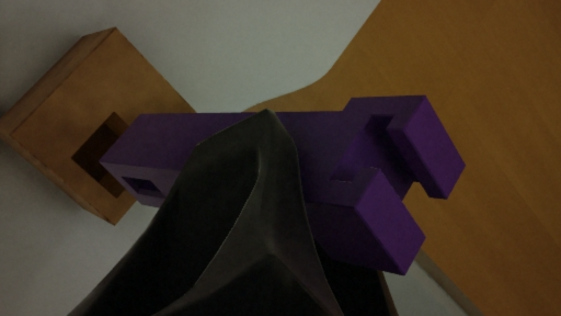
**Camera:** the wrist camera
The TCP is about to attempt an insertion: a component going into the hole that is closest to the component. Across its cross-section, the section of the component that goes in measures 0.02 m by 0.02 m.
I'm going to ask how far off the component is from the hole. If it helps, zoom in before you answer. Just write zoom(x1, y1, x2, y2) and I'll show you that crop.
zoom(40, 50, 240, 250)
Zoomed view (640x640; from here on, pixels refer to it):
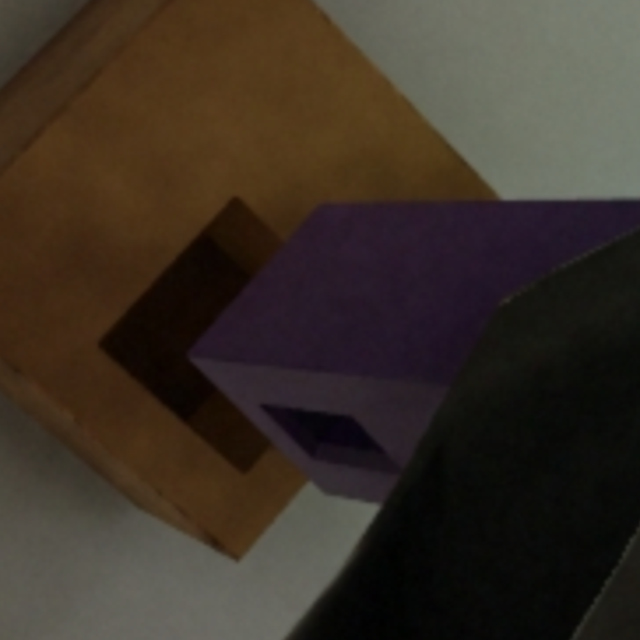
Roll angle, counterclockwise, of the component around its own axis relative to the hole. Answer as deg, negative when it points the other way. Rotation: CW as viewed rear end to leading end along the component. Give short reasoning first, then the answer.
Across its leading end, its midline runs from [249, 422] to [374, 275]
Matched to the hole, that would run from [251, 424] to [372, 274]
So it's rolled about 2° clockwise
=> -2
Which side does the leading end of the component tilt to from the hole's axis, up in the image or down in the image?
down
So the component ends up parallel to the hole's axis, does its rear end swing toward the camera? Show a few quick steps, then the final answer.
If it were straight, the component would be seen about 20° from end-on
It's seen about 29° from end-on
Its rear end leans 29 - 20 = 9° away from the camera, so its leading end points toward the camera
=> yes
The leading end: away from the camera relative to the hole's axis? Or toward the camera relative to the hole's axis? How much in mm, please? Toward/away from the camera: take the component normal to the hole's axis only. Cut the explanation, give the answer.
away, 0.2 mm
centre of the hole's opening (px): [239, 336]
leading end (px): [313, 347]
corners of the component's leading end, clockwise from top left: [311, 206], [434, 342], [315, 488], [180, 353]
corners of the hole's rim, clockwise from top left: [235, 194], [374, 328], [244, 476], [95, 344]
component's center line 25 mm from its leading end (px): [455, 361]
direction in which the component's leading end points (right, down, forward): [-0.66, -0.04, 0.75]
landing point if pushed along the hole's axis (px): [243, 331]
